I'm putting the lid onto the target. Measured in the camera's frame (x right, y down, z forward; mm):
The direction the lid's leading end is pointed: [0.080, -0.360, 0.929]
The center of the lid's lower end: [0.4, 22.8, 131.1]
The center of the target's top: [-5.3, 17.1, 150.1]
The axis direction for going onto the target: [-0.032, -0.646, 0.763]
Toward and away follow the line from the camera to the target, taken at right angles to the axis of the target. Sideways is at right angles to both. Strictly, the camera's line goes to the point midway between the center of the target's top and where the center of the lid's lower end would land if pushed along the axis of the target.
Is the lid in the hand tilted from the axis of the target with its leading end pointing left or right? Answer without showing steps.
Right
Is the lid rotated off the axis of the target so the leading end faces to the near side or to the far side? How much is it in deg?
Far side, 19°
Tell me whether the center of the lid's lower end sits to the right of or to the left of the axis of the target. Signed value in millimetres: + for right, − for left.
5.2
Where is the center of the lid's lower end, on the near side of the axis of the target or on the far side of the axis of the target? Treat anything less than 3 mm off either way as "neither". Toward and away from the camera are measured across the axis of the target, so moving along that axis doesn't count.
Near side
